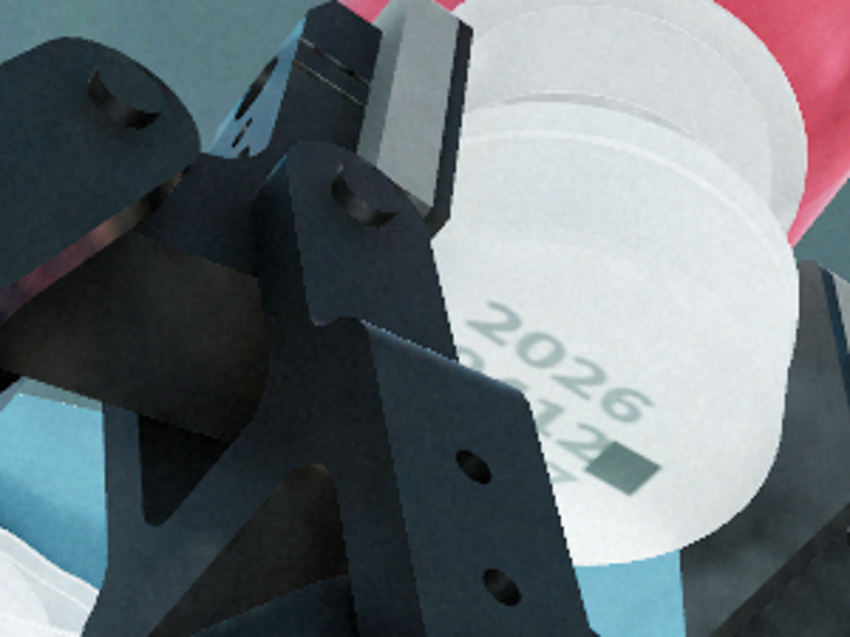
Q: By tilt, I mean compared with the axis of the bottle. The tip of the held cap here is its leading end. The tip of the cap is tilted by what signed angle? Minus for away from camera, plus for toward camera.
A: +7°
